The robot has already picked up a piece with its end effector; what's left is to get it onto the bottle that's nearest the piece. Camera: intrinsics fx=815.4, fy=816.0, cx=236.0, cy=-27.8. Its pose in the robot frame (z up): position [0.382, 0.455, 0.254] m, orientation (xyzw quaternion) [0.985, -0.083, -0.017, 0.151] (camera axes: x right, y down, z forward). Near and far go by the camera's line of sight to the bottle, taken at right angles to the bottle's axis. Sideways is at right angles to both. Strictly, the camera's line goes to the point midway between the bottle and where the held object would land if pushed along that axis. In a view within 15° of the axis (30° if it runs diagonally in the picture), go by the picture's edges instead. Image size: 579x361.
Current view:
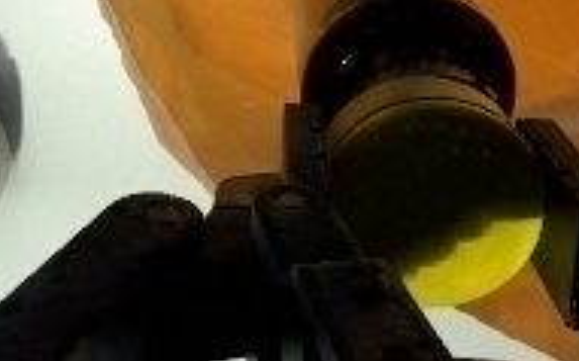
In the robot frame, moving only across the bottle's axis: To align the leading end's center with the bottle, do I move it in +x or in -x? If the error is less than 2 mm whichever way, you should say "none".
+x
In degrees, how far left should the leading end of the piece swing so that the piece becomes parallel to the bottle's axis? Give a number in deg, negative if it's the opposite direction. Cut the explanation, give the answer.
0
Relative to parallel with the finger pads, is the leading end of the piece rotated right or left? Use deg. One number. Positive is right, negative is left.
0
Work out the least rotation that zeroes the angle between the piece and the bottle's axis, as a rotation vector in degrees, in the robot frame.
[3, 1, 0]
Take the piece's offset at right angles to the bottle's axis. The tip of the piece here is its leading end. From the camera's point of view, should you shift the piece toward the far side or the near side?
The far side
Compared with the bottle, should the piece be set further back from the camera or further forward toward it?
Further back
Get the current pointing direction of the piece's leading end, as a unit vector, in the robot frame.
[0.02, -0.05, -1.00]
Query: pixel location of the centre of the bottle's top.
[432, 148]
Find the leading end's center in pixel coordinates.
[417, 172]
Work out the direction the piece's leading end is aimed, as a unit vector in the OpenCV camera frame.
[0.03, -0.25, 0.97]
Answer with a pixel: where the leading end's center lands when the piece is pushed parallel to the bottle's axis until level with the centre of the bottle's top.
[408, 148]
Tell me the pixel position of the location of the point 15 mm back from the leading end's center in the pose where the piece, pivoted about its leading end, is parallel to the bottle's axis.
[435, 218]
